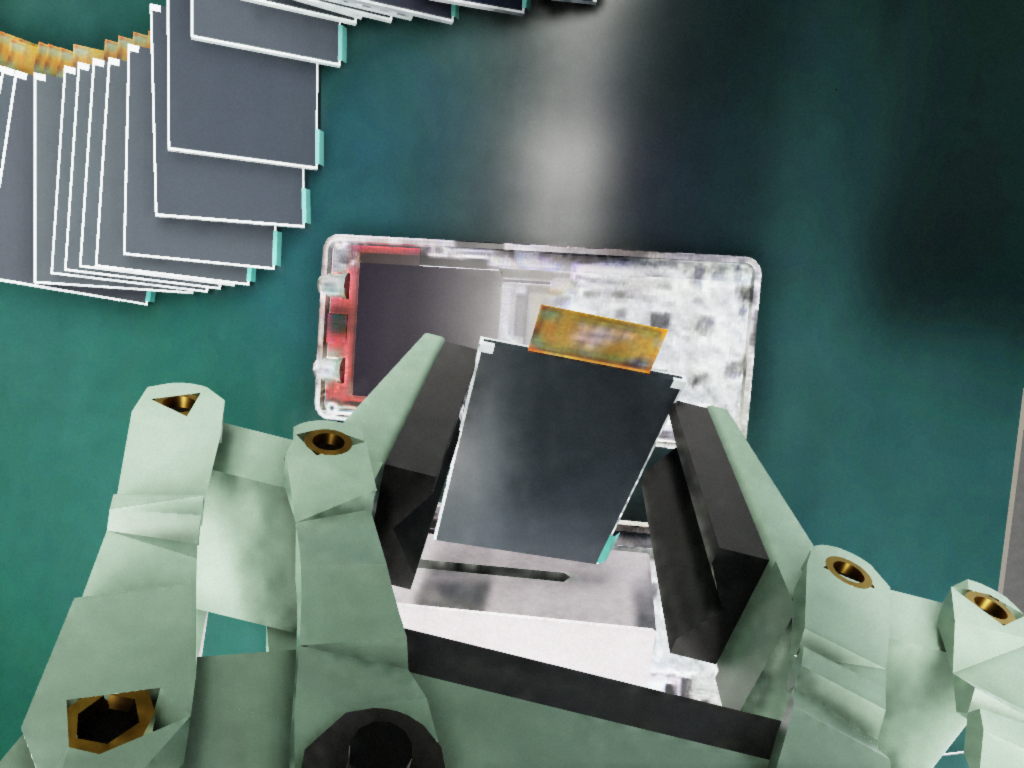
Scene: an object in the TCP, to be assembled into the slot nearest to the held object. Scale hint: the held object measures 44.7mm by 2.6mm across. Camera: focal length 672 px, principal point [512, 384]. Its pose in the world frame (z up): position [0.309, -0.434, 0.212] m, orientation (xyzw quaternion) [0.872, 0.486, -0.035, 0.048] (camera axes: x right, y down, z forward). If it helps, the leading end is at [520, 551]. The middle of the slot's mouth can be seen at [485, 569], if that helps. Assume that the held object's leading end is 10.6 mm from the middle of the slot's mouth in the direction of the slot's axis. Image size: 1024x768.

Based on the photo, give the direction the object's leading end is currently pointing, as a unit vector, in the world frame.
[0.54, -0.65, -0.53]
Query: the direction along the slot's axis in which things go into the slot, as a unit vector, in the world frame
[0.73, -0.53, -0.43]
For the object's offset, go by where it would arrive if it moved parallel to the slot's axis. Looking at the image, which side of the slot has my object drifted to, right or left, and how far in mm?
Right, 9 mm
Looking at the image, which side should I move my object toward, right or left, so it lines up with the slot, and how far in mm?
Left, 9 mm
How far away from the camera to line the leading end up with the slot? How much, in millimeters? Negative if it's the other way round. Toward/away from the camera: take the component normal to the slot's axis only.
+4
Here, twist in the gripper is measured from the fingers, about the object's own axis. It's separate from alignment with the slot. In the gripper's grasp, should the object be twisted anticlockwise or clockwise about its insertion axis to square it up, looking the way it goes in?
Clockwise
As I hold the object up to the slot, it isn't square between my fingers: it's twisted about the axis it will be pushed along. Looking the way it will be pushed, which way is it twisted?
Counterclockwise
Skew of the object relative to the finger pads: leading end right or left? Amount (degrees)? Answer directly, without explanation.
0.2° right
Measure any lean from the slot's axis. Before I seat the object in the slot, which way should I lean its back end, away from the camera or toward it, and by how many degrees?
Away from the camera, by 9.0 degrees.
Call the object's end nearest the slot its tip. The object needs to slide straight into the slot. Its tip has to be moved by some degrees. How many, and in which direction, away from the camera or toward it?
9.0 degrees, toward the camera.
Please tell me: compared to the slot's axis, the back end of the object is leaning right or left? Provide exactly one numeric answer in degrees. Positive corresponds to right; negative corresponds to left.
+11.3
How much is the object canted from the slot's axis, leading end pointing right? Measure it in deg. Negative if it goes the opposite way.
-11.3
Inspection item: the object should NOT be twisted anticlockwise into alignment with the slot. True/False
True
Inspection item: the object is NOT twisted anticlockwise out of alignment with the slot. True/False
False
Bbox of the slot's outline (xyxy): [401, 558, 570, 581]
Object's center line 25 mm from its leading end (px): [544, 483]
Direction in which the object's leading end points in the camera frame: [-0.21, 0.78, 0.60]
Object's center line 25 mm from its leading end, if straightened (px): [522, 470]
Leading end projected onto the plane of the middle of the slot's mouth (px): [520, 582]
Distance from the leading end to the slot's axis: 10 mm
